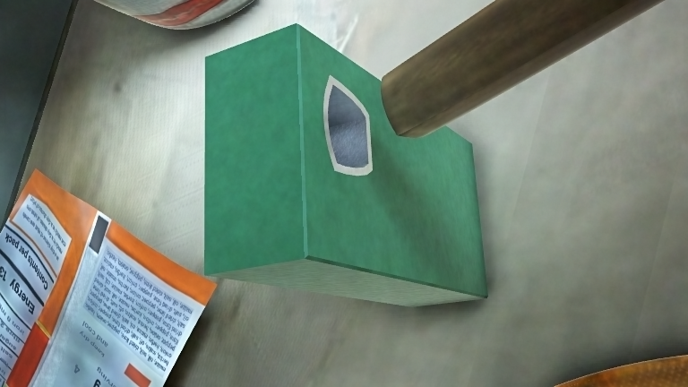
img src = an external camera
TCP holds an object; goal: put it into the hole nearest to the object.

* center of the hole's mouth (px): (348,130)
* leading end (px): (400,111)
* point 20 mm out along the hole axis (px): (431,108)
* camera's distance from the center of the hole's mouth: 15.5 cm
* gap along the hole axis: 12 mm
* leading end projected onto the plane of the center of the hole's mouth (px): (353,124)
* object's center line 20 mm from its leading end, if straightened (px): (488,87)
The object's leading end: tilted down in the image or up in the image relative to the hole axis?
down
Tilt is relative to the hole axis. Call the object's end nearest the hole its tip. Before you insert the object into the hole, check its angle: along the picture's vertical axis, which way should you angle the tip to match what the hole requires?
Up
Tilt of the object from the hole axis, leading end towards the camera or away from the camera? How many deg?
6° away
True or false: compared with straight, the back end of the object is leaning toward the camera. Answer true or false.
true
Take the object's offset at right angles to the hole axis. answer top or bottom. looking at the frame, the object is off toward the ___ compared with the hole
top
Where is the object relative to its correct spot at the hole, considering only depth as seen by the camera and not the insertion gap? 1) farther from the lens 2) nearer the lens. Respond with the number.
1
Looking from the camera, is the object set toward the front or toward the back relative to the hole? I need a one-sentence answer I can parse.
It is set toward the back.
